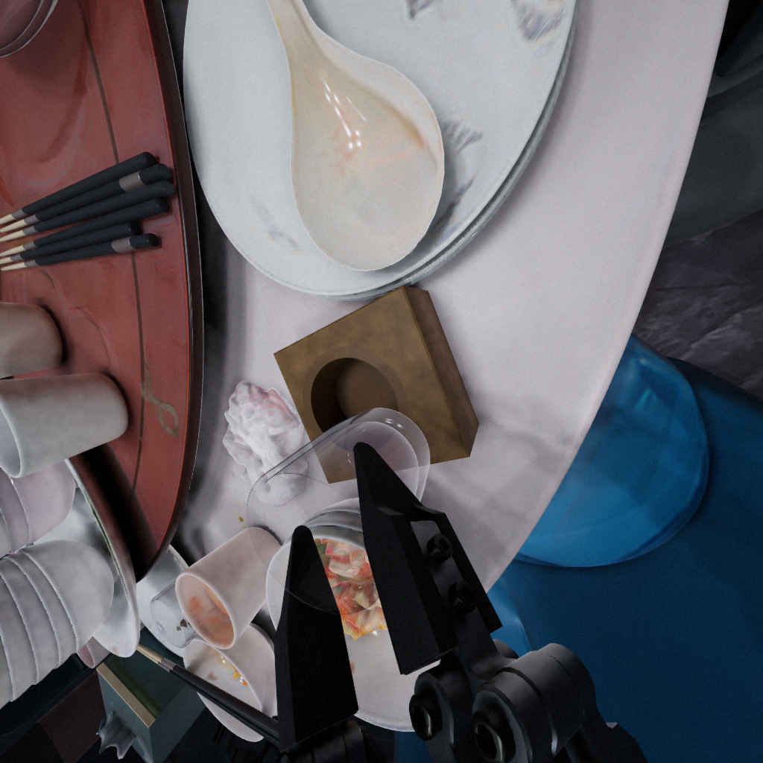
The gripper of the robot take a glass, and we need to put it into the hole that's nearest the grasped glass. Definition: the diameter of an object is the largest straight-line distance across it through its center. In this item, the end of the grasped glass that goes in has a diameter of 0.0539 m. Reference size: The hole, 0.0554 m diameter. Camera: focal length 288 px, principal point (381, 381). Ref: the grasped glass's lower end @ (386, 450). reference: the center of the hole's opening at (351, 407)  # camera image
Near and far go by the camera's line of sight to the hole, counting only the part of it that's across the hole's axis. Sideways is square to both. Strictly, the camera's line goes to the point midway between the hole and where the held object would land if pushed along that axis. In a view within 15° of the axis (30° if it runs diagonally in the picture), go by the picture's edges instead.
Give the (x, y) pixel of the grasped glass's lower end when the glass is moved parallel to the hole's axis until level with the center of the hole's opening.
(387, 448)
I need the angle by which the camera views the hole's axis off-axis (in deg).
35.1
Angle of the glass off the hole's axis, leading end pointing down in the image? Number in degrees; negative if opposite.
-1.4
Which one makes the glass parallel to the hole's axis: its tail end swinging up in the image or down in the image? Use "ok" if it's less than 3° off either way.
ok
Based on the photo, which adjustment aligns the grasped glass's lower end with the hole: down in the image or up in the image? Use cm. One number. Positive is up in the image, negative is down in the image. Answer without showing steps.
3.01
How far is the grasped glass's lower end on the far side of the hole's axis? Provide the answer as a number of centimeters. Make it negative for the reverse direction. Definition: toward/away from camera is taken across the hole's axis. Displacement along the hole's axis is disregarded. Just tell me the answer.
-0.11
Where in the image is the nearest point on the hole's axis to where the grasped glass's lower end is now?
(350, 408)
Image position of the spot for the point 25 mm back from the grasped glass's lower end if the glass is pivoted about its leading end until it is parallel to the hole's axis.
(364, 473)
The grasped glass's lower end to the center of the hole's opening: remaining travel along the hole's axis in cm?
0.19 cm
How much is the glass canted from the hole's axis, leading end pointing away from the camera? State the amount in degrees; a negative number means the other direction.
0.7
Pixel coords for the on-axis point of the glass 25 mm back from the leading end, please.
(366, 474)
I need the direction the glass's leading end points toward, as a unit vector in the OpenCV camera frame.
[0.38, -0.23, 0.89]
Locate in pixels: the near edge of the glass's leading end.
(418, 425)
